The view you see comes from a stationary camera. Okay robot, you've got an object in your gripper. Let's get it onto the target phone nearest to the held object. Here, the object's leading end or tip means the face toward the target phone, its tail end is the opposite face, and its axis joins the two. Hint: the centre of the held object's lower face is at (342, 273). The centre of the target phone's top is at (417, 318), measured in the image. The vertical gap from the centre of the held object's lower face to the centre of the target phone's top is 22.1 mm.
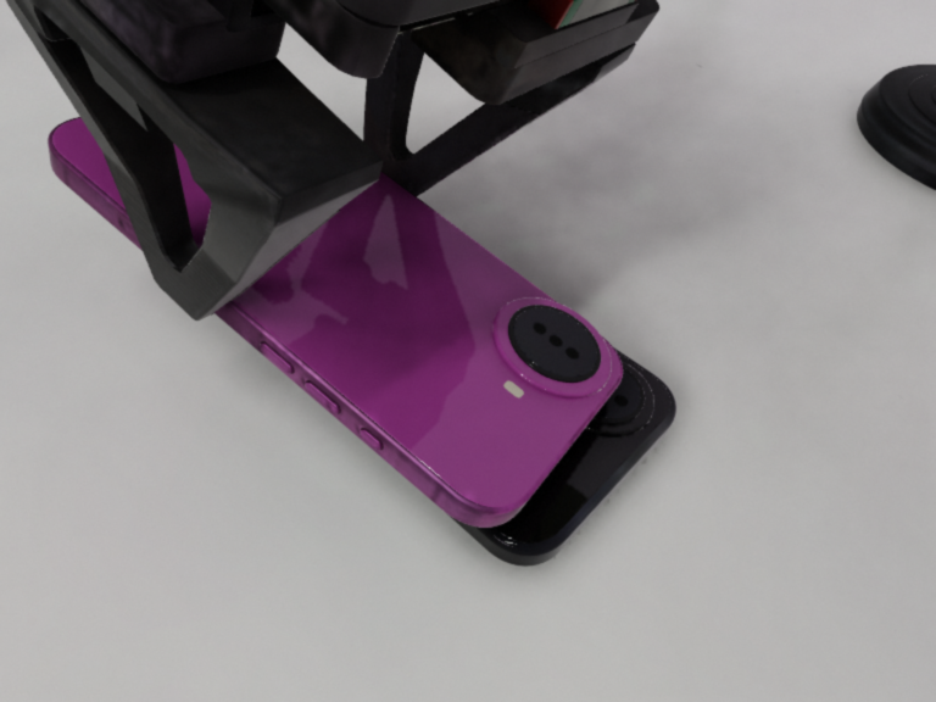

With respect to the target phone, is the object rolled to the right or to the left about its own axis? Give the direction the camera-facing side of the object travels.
Right
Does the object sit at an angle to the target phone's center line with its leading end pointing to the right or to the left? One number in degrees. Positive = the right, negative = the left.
-14
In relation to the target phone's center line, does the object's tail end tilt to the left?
No
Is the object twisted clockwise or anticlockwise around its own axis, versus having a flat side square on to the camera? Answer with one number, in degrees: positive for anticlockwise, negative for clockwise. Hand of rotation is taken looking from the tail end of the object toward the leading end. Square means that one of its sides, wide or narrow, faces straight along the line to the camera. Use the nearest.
-33
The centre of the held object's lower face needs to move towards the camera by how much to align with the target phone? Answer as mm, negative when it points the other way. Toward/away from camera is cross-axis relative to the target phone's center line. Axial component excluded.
-4.9
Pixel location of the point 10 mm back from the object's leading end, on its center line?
(350, 244)
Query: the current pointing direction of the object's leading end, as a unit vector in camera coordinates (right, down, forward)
[-0.33, 0.64, 0.70]
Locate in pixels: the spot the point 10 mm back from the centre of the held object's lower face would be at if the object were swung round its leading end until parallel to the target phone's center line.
(341, 243)
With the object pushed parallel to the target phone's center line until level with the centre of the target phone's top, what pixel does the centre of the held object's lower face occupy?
(346, 331)
